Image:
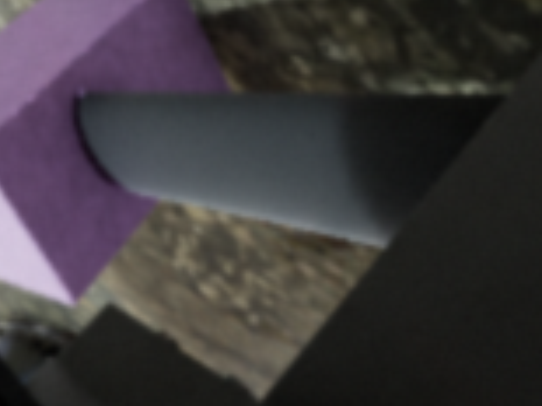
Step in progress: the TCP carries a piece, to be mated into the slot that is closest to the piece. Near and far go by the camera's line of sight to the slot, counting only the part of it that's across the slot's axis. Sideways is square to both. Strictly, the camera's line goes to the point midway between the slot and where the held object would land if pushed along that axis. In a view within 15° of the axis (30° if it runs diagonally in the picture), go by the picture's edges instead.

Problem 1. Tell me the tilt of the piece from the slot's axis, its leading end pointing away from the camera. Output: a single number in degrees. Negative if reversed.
13
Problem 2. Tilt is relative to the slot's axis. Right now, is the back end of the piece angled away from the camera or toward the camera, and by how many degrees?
Toward the camera, 13 degrees
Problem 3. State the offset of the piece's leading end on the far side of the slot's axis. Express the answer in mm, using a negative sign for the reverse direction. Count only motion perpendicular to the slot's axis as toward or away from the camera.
-0.3
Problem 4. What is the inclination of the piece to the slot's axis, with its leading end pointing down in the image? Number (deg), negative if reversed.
1
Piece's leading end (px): [109, 151]
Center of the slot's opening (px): [98, 147]
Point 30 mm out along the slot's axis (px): [166, 159]
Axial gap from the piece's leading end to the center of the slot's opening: 5.6 mm
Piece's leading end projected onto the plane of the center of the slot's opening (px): [97, 149]
